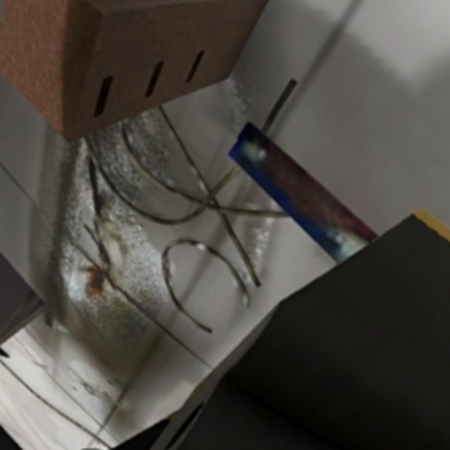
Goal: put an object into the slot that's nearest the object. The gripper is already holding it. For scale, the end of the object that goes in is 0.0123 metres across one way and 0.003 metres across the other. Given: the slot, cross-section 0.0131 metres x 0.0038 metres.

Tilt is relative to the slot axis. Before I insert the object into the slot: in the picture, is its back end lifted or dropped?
Dropped
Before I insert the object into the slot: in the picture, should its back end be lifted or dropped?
Lifted
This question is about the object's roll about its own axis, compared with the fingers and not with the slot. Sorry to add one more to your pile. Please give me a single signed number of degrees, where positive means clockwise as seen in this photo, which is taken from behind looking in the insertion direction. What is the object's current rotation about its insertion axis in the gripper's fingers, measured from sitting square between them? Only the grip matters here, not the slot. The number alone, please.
15
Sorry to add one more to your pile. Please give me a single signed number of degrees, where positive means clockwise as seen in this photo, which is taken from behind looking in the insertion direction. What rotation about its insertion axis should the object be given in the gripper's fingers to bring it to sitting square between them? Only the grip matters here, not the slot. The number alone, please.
-15
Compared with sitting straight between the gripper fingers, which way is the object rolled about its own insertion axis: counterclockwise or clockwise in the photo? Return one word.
clockwise
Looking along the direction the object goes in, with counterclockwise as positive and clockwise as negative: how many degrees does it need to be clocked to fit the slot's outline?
15°
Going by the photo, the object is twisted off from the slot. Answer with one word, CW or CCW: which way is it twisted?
CW
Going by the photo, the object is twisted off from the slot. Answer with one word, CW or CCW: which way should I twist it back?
CCW
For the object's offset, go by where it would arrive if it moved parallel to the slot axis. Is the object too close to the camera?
Yes.
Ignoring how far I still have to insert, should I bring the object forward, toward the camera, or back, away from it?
I should bring it back.
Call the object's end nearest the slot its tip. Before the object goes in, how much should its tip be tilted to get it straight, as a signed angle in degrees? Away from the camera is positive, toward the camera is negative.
-8°
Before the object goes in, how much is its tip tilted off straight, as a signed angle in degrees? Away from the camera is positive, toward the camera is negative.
+8°
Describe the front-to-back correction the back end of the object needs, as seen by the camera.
Leaning away from the camera
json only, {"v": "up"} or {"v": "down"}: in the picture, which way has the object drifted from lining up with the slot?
{"v": "up"}
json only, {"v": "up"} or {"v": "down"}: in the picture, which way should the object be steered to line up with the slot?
{"v": "down"}
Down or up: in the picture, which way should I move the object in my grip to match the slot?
down
